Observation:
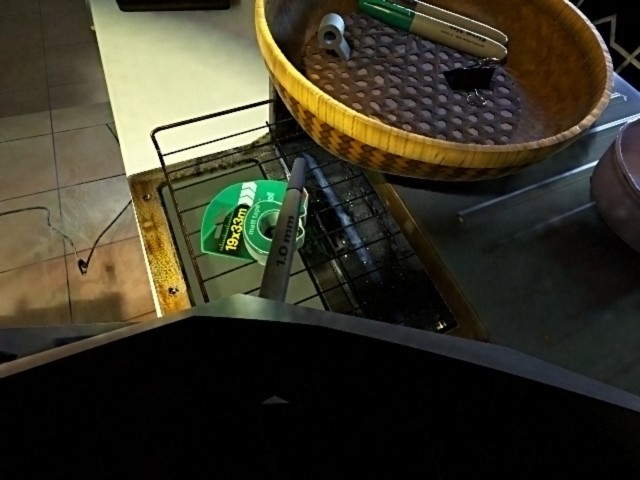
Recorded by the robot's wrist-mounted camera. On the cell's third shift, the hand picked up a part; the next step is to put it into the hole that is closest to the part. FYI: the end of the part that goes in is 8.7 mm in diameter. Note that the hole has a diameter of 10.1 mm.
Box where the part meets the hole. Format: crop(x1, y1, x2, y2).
crop(210, 0, 450, 240)
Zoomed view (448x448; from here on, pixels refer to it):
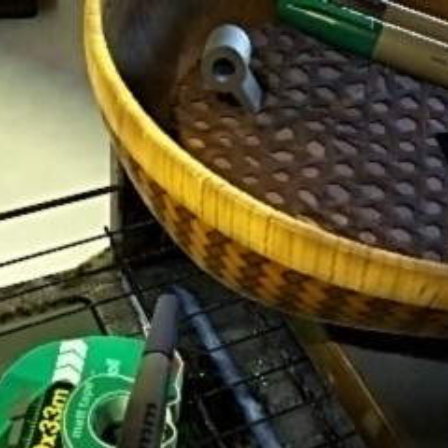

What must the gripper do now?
It's lined up and straight, so push it straight in.

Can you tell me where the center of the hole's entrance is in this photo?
(223,70)

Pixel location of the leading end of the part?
(169,301)

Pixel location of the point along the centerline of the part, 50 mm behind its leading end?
(142,432)

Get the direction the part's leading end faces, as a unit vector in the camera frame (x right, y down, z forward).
[0.12, -0.85, 0.50]

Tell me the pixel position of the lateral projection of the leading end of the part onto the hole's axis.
(168,300)

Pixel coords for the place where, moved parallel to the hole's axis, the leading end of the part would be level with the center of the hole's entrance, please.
(224,71)

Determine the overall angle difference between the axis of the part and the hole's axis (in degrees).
2 degrees
